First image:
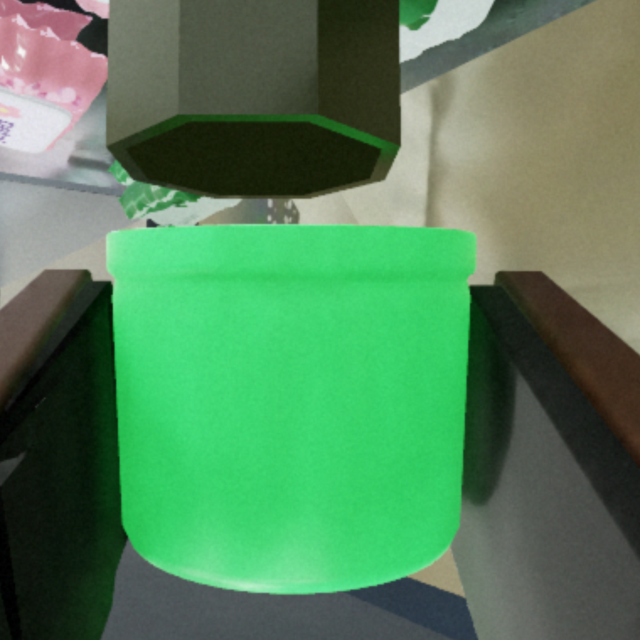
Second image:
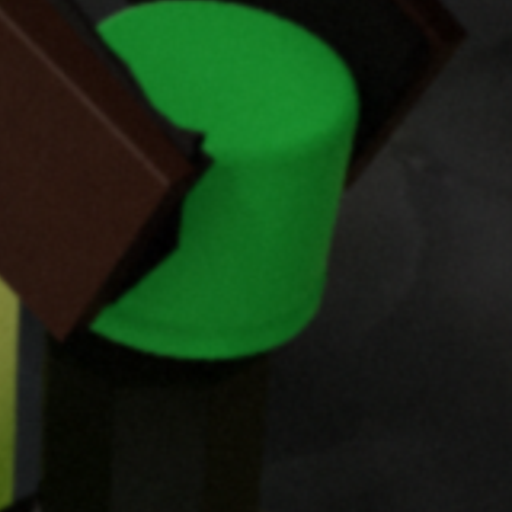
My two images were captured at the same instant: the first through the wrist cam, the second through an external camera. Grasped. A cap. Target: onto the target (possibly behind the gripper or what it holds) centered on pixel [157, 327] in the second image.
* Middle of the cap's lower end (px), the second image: (177, 269)
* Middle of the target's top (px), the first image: (257, 166)
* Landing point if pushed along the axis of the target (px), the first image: (290, 165)
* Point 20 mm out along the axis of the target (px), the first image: (256, 402)
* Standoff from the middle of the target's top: 0.60 cm
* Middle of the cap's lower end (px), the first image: (291, 234)
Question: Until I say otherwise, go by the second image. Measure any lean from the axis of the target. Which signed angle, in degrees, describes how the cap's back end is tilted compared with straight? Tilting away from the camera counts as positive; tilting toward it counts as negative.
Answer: -5°
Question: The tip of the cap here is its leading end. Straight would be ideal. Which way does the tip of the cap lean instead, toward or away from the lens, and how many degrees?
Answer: Away from the lens, 5°
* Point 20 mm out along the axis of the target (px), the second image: (167, 162)
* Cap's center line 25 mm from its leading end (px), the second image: (219, 71)
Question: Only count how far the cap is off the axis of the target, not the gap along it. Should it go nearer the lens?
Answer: Yes
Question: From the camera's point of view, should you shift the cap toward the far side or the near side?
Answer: The near side
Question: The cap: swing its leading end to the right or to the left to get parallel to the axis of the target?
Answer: Right
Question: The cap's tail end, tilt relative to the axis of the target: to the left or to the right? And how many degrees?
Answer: Right, 7°
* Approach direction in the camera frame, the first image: [0.00, -1.00, 0.07]
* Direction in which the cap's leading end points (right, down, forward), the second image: [-0.07, 0.77, 0.64]
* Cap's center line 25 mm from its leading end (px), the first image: (290, 523)
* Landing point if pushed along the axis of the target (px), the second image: (174, 317)
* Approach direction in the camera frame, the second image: [0.03, 0.83, 0.55]
